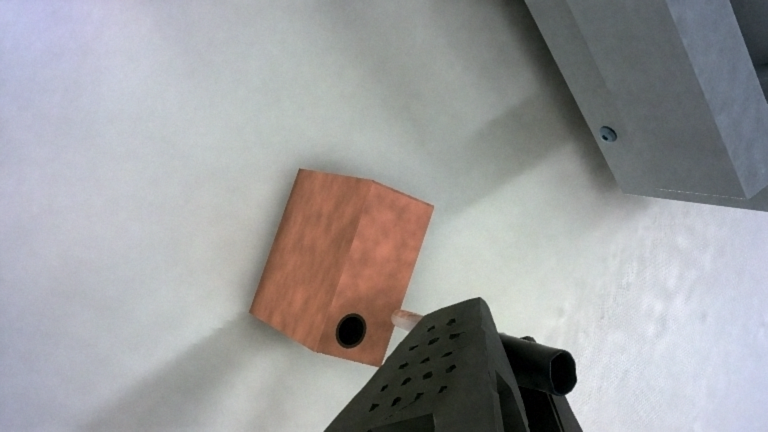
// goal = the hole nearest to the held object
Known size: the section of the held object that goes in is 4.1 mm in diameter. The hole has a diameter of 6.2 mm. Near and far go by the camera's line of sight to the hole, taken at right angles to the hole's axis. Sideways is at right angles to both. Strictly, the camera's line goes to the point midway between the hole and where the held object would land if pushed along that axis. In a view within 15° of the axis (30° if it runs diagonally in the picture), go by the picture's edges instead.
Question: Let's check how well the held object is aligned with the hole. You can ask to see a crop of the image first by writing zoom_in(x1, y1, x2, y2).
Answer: zoom_in(320, 240, 460, 380)
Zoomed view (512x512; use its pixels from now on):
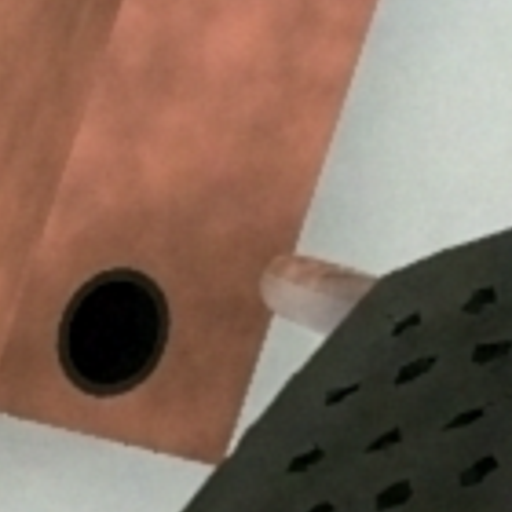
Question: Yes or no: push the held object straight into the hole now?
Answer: No. Tilt the held object's rear end 5 degrees down in the image, pivoting on its leading end. Shift the held object 6.5 mm down in the image and 2.0 mm toward the camera. Then push it straight in.
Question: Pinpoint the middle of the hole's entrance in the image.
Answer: (114, 332)
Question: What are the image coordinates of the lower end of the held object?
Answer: (278, 282)
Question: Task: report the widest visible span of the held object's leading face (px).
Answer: 65 px
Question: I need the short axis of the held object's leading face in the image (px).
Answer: 51 px
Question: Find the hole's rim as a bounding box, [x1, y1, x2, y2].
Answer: [67, 280, 159, 385]
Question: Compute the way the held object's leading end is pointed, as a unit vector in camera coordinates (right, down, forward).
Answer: [-0.58, -0.06, 0.81]
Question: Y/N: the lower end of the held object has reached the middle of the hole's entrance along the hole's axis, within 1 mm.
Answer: no
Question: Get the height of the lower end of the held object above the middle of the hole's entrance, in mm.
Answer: 9.8 mm
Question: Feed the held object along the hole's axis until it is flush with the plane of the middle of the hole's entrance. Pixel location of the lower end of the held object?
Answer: (186, 242)
